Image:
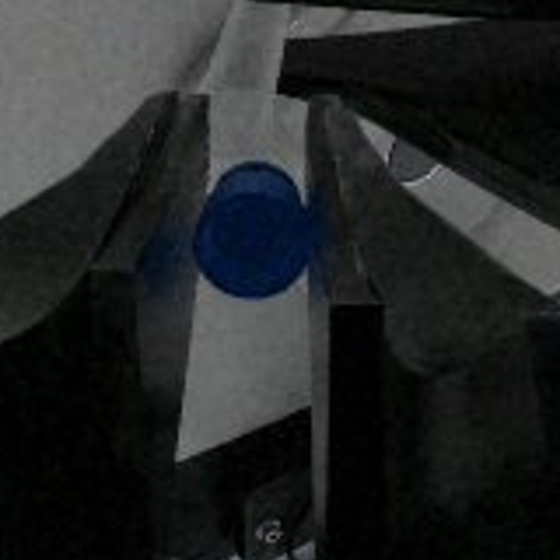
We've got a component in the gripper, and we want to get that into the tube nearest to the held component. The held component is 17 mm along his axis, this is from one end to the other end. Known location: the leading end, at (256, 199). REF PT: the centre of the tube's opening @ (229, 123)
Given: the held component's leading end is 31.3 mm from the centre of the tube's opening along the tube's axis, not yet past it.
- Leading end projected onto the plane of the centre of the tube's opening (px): (274, 107)
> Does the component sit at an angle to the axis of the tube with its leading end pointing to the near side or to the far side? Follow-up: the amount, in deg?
Far side, 8°
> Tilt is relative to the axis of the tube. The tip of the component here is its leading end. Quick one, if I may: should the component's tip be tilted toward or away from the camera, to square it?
Toward
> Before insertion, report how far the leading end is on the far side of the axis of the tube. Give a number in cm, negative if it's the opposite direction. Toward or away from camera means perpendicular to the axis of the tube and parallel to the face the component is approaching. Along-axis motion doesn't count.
-0.4
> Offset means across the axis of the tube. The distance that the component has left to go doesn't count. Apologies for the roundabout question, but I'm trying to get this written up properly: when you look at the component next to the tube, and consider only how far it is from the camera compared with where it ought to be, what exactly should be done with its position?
Move it farther from the camera
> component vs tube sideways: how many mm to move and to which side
6 mm, left
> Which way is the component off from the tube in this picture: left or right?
right
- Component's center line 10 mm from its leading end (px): (253, 226)
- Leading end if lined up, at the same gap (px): (203, 217)
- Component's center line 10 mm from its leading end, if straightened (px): (249, 236)
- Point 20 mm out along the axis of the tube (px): (214, 179)
